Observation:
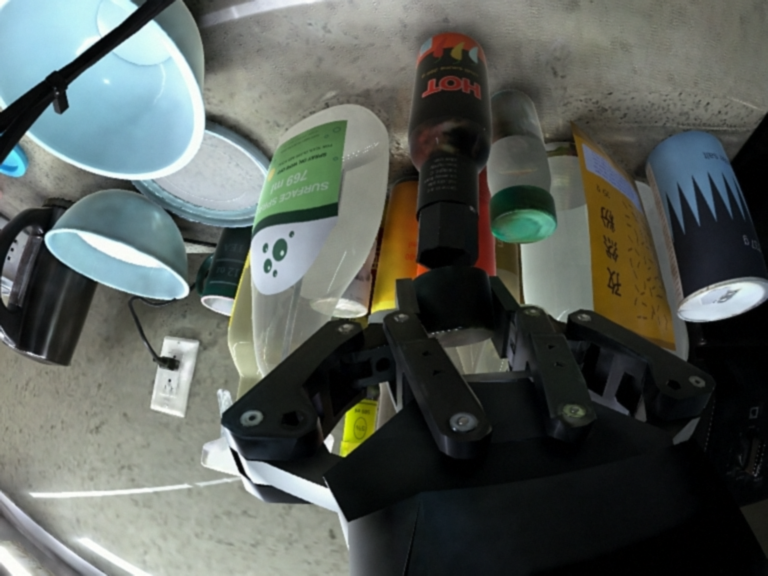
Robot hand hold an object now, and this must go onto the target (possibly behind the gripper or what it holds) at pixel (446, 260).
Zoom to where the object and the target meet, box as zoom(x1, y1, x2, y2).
zoom(380, 220, 520, 360)
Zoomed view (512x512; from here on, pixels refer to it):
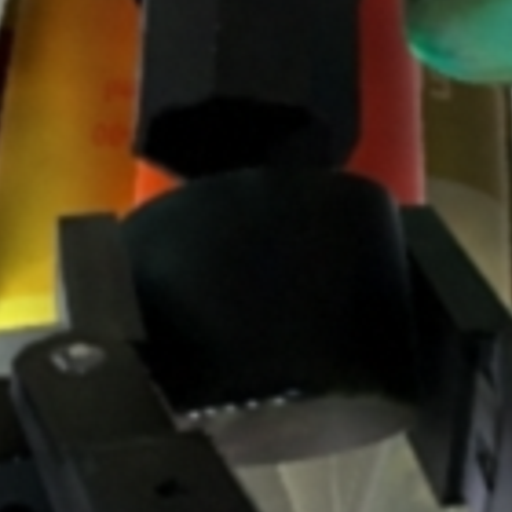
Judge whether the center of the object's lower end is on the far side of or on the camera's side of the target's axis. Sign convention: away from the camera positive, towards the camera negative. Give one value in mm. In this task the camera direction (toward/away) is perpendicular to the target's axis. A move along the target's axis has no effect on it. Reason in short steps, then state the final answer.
Leading end at [255, 225], target at [242, 146]
Gap along the axis ≈ 11.1 mm
Pushed straight on, it lands at [258, 140]
Its miss has a component of 6.3 px towards the camera
Scale that way ≈ 3.65 px/mm
Offset = 6.3 / 3.65 = 1.7 mm
Answer: -1.7
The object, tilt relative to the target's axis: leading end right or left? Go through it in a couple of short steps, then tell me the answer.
Leading end at [255, 225]
20 mm back along its center line: [274, 389]
If it were straight, that would be at [247, 388]
The difference has a component of 26.7 px right
At about 8.81 px/mm, that's 26.7 / 8.81 = 3.0 mm
Its tail end leans asin(3.0 / 20) = 9° that way, so its leading end points left
Answer: Left
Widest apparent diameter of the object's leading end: 286 px
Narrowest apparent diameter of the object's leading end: 107 px
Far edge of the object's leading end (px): [251, 274]
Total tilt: 9 degrees
